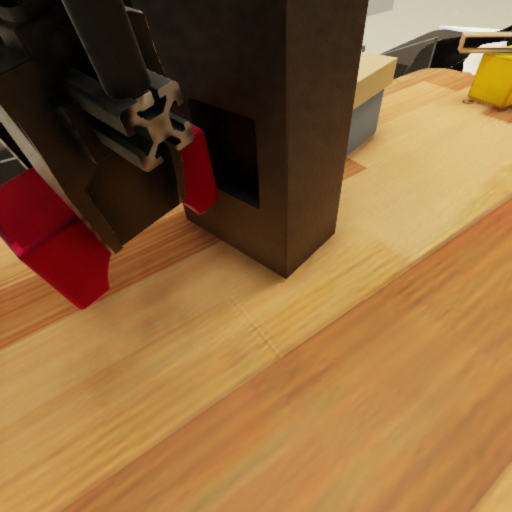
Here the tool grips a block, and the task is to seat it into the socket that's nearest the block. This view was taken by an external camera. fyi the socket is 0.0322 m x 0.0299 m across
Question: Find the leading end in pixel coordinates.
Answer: (186, 151)
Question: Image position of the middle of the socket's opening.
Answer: (224, 155)
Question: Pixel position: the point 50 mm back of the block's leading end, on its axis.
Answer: (61, 238)
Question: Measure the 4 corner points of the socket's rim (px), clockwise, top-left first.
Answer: (187, 96), (254, 119), (260, 210), (203, 181)
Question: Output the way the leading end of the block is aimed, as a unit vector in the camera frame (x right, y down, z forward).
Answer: [0.67, -0.64, 0.38]
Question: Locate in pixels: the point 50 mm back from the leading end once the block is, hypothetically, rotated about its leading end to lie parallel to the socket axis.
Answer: (49, 222)
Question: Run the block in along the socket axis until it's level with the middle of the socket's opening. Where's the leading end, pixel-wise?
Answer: (196, 145)
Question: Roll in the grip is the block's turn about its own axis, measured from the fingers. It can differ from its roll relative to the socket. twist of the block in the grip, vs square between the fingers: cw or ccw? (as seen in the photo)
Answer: cw
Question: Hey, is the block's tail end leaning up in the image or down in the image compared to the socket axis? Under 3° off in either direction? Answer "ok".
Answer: Down
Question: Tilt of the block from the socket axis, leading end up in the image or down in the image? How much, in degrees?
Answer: Up, 6°
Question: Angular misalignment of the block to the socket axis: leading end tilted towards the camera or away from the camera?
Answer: Towards
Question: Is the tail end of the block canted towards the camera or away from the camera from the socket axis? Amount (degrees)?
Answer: Away, 6°
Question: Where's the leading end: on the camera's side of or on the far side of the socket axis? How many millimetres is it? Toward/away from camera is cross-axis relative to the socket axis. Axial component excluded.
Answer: Far side, 12.9 mm
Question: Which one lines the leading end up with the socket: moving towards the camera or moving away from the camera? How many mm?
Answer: Towards, 12.9 mm
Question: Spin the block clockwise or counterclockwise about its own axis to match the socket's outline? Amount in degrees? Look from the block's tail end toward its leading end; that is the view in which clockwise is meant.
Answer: Counterclockwise, 6°
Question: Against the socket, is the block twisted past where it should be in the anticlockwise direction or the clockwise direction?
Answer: clockwise
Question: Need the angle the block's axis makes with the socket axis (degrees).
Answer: 8°
